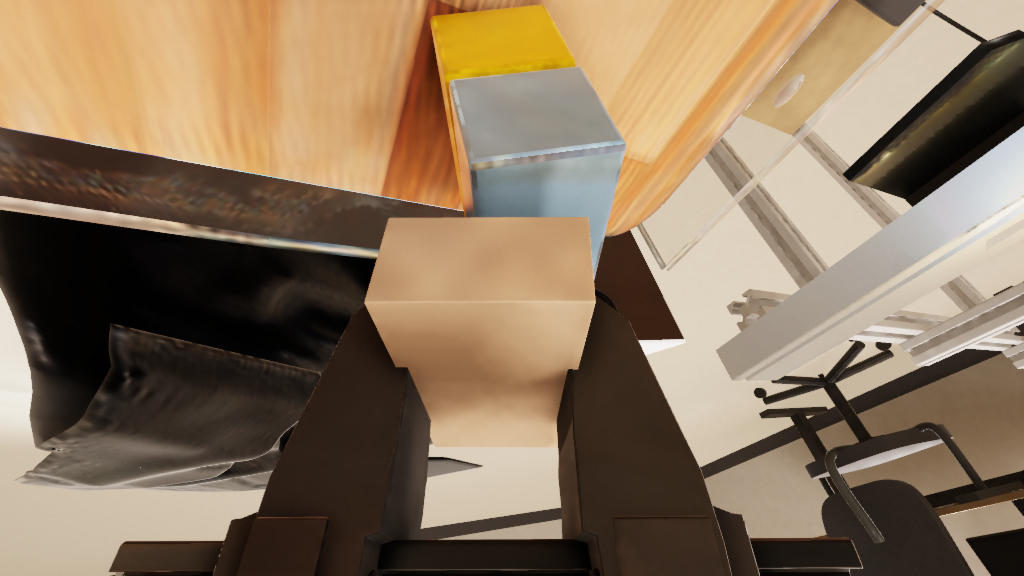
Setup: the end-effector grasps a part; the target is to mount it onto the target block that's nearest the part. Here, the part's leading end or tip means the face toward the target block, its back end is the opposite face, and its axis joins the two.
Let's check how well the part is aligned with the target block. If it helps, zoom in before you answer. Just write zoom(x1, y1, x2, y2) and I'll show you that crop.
zoom(180, 0, 730, 550)
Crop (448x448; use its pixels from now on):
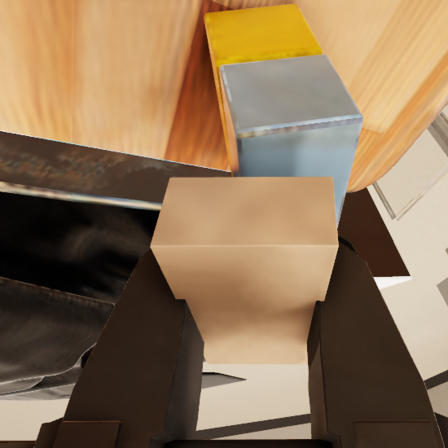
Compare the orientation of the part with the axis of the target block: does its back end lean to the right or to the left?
Left
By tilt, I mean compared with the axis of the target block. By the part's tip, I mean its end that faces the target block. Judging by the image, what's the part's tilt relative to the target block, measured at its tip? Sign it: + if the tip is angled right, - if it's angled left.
12°
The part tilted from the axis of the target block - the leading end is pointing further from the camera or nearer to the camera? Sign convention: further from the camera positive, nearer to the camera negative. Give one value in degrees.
+2
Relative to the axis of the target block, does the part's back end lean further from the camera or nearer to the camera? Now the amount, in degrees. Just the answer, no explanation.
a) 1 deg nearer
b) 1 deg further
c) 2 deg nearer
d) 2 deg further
c
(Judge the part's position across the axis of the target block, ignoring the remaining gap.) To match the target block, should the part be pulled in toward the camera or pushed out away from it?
Pushed out
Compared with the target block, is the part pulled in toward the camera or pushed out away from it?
Pulled in
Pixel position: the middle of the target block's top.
[295, 214]
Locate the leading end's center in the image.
[257, 264]
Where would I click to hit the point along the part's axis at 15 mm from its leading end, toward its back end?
[255, 322]
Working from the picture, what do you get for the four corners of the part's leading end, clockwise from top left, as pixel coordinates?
[169, 175], [333, 175], [306, 314], [213, 314]
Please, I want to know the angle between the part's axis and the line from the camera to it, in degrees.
58 deg
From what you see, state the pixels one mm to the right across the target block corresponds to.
3.6
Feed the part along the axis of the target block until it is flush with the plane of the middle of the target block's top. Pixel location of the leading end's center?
[247, 217]
